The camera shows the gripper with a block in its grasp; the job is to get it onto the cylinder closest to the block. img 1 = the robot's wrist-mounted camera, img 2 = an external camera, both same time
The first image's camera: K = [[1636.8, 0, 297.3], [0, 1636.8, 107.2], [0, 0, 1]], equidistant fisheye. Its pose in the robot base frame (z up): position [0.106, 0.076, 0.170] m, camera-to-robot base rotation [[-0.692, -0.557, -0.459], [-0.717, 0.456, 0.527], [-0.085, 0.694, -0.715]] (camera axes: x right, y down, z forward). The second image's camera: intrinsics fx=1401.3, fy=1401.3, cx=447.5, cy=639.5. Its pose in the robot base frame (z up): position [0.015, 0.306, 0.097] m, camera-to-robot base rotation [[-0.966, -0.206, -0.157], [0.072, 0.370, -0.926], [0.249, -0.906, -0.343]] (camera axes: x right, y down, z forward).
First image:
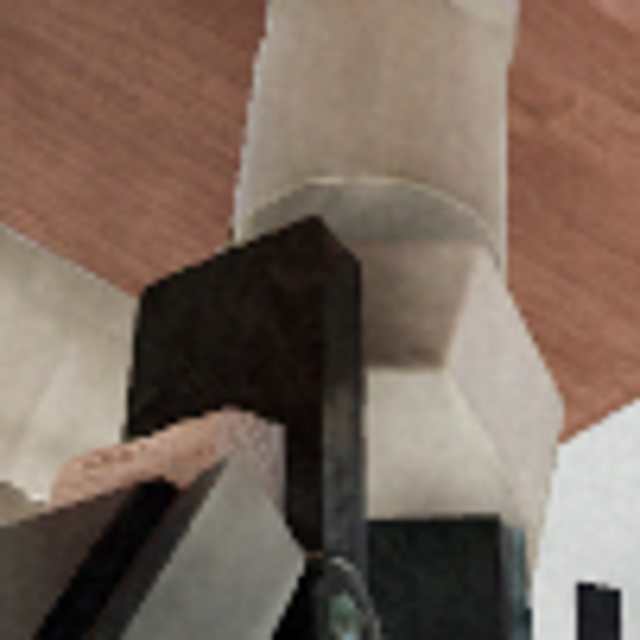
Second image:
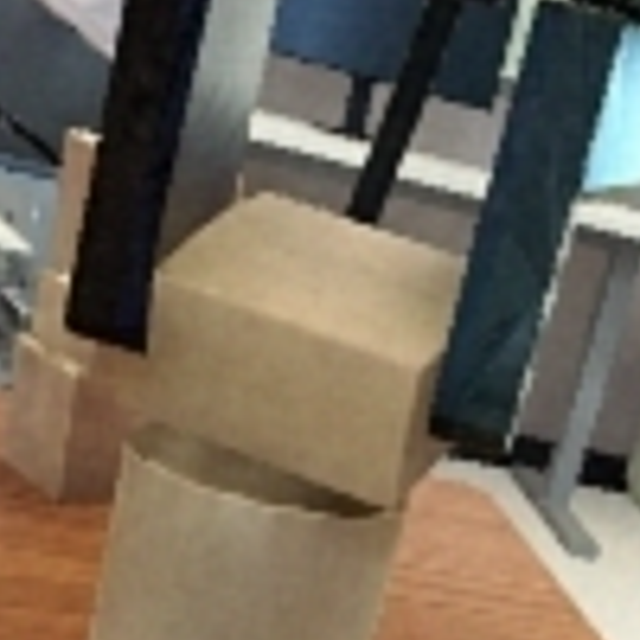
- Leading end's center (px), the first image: (394, 327)
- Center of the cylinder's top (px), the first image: (366, 275)
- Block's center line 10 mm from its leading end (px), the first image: (368, 411)
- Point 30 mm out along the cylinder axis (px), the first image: (347, 523)
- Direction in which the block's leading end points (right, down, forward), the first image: [0.29, -0.75, 0.60]
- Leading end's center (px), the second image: (312, 406)
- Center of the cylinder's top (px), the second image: (272, 463)
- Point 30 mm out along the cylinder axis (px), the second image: (338, 157)
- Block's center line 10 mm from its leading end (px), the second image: (328, 313)
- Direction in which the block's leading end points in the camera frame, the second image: [-0.21, 0.80, 0.56]
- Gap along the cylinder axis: 6.2 mm
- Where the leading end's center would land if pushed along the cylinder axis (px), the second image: (299, 464)
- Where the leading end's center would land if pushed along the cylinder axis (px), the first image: (397, 281)
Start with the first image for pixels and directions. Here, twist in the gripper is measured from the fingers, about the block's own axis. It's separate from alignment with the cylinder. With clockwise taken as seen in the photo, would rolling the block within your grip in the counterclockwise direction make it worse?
No
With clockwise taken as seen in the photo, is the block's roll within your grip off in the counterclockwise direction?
No
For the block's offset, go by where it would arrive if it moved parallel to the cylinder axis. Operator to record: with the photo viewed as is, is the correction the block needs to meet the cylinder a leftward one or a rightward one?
Leftward
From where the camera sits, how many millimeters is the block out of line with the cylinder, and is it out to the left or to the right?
3.3 mm, to the right
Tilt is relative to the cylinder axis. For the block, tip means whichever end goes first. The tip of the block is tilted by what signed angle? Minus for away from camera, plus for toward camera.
+7.3°
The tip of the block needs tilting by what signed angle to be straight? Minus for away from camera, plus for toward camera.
-7.3°
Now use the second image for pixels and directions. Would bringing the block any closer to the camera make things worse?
No
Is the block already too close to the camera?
No
